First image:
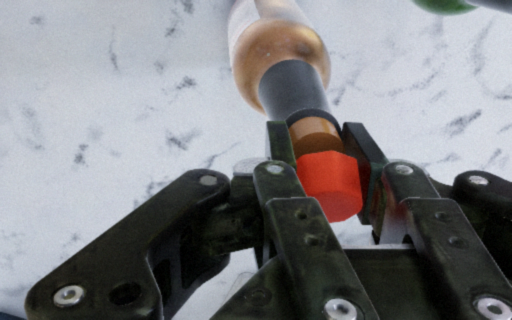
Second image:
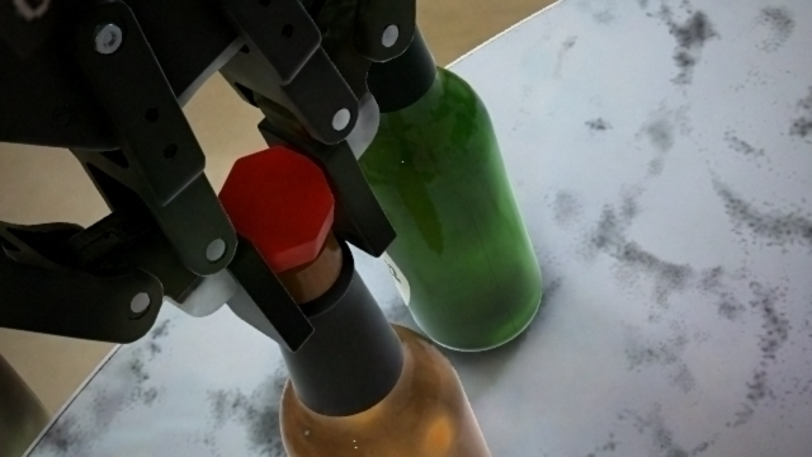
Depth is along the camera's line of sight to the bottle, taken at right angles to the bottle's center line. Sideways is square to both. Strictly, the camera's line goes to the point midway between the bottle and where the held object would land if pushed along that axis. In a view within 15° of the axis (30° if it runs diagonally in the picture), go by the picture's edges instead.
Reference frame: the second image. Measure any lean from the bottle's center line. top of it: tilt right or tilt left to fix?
left

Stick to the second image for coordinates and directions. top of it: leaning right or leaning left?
right

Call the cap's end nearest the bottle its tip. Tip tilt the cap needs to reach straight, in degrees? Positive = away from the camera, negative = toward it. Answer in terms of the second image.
-25°

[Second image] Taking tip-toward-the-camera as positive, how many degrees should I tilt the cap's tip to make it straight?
25 degrees

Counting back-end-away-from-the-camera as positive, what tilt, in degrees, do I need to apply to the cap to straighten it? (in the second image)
25 degrees
